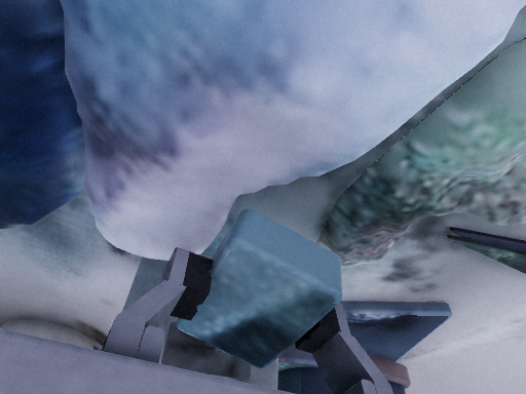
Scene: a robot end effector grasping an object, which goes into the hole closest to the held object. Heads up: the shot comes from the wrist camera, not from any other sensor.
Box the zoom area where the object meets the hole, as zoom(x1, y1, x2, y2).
zoom(150, 204, 340, 394)
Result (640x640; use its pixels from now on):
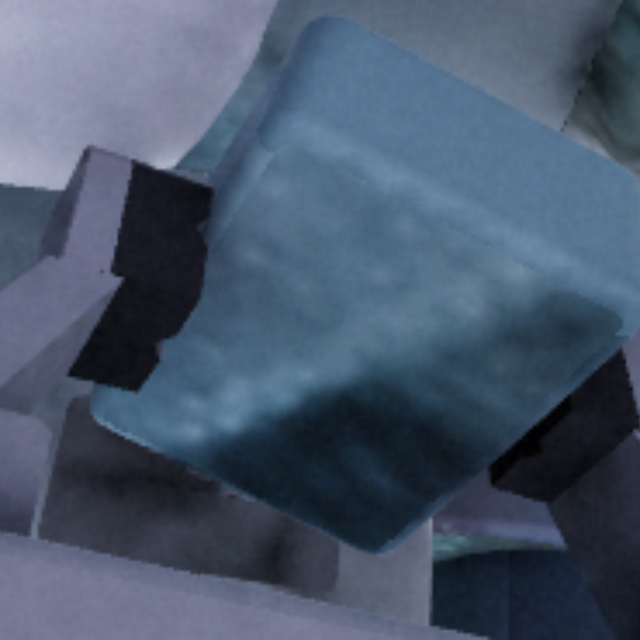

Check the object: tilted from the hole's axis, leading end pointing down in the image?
yes

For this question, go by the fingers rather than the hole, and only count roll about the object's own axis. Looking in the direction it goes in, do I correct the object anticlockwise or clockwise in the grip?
anticlockwise

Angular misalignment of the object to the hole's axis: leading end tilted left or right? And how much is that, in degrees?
left, 7°

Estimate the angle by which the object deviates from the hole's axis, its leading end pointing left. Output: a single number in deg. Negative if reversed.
+7

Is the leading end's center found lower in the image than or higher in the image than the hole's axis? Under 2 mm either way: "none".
none

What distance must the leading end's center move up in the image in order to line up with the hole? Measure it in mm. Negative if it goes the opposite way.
+0.3

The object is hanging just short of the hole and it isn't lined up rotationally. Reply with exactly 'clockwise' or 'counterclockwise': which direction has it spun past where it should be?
clockwise

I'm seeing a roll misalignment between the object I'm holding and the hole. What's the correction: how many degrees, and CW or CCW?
13° CCW

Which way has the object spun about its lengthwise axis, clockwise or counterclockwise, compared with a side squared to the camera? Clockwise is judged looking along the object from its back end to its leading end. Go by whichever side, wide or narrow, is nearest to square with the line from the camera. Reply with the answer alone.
counterclockwise
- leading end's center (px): x=253, y=426
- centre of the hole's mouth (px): x=201, y=492
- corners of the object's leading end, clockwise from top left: x=141, y=299, x=402, y=430, x=376, y=565, x=82, y=422
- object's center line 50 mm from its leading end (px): x=424, y=213
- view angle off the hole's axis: 20°
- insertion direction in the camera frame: [-0.35, 0.62, 0.70]
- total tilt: 12°
